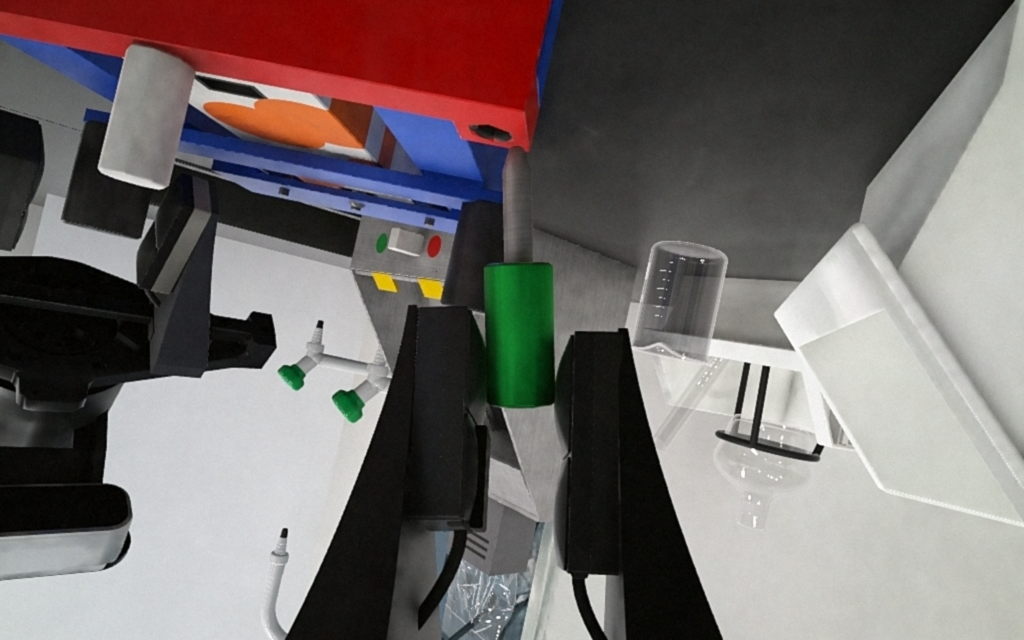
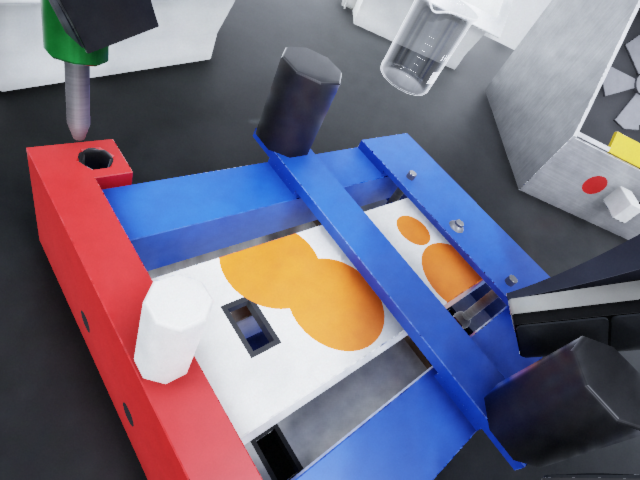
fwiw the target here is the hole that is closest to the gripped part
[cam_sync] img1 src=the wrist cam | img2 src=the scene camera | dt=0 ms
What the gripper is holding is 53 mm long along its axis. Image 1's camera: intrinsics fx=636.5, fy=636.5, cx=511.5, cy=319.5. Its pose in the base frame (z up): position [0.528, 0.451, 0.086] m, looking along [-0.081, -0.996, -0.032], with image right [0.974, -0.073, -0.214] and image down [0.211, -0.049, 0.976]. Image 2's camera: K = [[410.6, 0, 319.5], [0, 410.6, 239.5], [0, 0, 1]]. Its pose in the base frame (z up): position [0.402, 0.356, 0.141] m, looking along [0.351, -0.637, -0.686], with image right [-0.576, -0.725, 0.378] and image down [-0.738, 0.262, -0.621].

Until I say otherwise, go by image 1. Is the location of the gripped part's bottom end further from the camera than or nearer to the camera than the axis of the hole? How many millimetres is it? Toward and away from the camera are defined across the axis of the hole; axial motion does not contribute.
Nearer, 3.6 mm

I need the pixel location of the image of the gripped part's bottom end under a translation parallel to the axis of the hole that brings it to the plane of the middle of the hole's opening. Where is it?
(519, 134)

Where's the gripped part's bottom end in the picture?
(516, 147)

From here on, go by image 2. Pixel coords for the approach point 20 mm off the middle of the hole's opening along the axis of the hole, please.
(96, 102)

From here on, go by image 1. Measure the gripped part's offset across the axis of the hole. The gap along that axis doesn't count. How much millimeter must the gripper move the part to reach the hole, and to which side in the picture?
5.8 mm to the left

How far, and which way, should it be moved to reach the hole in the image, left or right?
5.8 mm left

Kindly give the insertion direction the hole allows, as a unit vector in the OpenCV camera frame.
[0.21, -0.98, 0.03]

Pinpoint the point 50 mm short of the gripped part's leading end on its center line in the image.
(521, 389)

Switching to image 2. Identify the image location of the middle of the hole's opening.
(96, 158)

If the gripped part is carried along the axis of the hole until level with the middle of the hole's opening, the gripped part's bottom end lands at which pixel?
(79, 145)

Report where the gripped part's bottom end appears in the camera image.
(78, 139)

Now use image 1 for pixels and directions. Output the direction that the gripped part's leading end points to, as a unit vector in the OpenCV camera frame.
[-0.02, -1.00, -0.03]

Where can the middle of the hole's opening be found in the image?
(491, 133)

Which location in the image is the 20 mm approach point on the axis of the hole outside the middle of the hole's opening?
(470, 225)

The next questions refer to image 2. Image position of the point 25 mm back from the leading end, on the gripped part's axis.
(76, 53)

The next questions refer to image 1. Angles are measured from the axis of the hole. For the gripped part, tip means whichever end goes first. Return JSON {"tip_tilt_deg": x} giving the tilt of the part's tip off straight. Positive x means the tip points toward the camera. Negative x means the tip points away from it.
{"tip_tilt_deg": 2}

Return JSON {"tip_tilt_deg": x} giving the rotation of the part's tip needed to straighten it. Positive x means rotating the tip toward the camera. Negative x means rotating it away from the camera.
{"tip_tilt_deg": -2}

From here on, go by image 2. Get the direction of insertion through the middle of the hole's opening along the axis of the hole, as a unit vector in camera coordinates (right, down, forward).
[-0.38, 0.62, 0.69]

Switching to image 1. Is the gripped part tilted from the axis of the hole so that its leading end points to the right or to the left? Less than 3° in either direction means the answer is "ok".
Left

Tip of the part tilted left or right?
Left

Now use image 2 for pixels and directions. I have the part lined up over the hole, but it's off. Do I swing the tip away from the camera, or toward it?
Away from the camera.
